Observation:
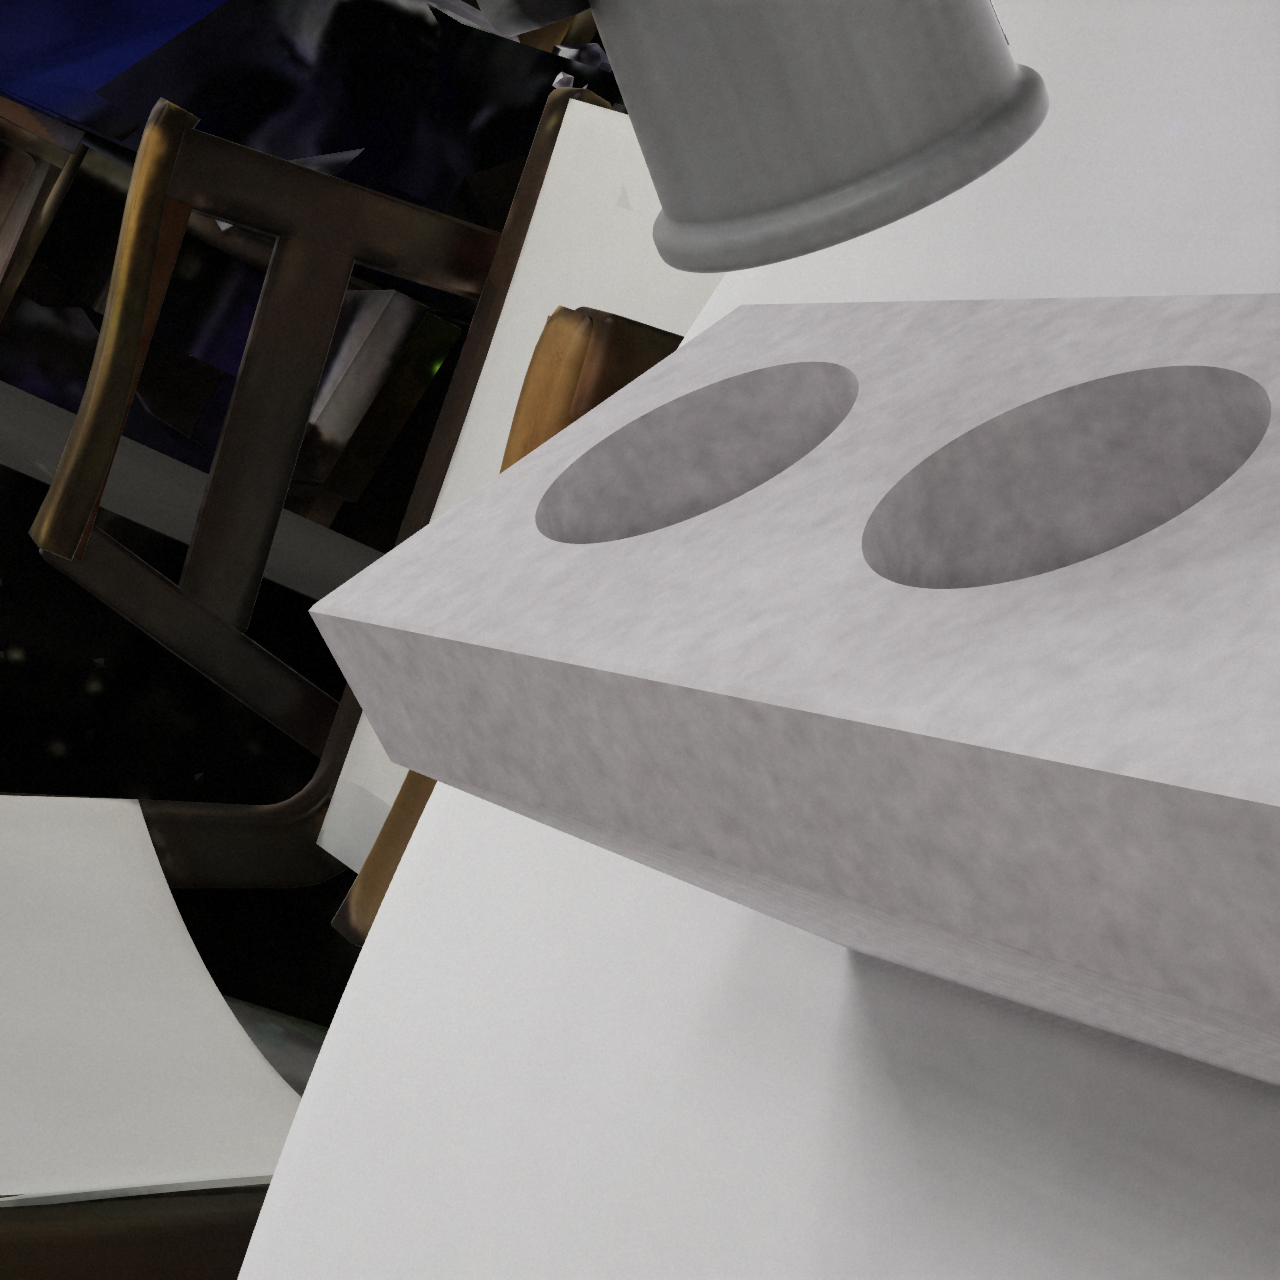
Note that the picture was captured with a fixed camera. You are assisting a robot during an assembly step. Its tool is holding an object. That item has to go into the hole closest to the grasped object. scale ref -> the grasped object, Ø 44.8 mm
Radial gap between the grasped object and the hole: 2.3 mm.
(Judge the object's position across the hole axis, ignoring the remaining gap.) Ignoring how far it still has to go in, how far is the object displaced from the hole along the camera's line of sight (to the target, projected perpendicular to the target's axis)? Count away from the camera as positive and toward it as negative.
-3.9 mm

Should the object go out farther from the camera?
Yes

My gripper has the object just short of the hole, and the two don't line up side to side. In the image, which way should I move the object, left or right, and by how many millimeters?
Right, 9.1 mm

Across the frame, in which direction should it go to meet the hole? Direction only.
right
